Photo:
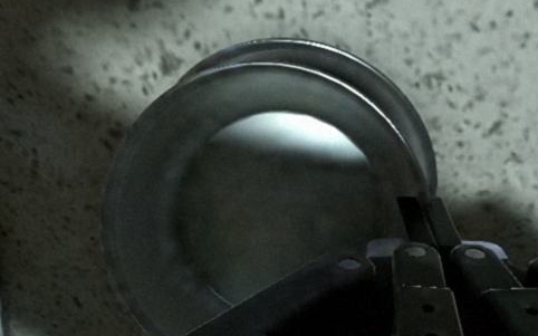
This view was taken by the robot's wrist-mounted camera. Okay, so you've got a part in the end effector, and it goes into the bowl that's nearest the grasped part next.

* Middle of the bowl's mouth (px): [288, 192]
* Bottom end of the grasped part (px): [281, 217]
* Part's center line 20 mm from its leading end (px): [273, 224]
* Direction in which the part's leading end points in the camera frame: [0.07, -0.14, 0.99]
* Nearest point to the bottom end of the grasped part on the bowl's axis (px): [280, 216]
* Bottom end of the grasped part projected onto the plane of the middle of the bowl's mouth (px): [290, 192]
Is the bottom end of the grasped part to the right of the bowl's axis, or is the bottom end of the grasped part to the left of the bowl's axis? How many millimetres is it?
0.7 mm right
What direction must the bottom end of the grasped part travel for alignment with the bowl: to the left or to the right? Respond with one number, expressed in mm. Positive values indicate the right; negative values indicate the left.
-0.7
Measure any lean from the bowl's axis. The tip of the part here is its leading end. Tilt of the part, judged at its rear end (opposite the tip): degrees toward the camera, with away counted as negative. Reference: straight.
20°
